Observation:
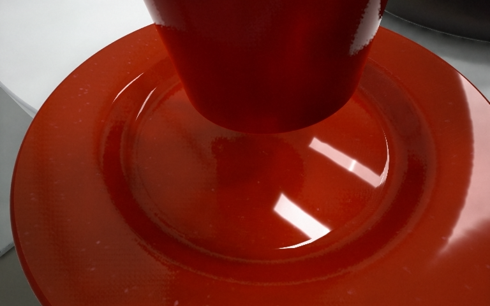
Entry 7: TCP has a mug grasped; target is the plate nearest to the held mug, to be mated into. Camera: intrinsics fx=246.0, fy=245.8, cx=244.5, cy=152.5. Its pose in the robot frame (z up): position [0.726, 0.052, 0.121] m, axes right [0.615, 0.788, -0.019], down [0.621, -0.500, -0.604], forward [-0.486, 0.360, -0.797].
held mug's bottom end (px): (269,73)
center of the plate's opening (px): (261,98)
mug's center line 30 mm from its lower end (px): (265,6)
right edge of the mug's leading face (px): (355,68)
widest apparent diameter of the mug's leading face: 168 px
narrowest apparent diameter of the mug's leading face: 106 px
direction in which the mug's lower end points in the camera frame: [0.13, 0.58, 0.80]
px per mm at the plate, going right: 1.7
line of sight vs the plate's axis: 50°
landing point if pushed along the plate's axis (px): (266,111)
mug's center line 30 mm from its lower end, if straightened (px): (273,5)
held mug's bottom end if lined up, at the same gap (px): (263,60)
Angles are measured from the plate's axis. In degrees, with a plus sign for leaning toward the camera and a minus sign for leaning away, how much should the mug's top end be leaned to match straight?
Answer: -2°
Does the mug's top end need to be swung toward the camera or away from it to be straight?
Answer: The top end needs to be swung away from the camera.
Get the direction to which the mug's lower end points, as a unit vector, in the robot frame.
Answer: [0.05, 0.10, -0.99]
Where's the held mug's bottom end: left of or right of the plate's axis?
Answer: right
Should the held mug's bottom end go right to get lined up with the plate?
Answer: no
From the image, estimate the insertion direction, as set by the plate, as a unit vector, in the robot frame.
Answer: [0.00, 0.00, -1.00]
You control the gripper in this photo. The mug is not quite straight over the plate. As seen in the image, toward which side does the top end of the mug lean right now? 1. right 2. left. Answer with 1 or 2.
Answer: 2
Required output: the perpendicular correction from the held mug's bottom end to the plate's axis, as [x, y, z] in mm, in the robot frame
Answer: [-10.1, 4.9, 0.0]
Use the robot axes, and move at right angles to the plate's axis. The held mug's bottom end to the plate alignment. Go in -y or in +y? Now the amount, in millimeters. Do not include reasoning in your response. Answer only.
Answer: +y, 4.9 mm
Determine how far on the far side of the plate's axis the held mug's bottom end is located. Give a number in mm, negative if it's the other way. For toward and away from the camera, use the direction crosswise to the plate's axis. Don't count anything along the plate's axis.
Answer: -10.7
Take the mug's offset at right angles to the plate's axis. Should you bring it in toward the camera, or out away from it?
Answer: Out away from it
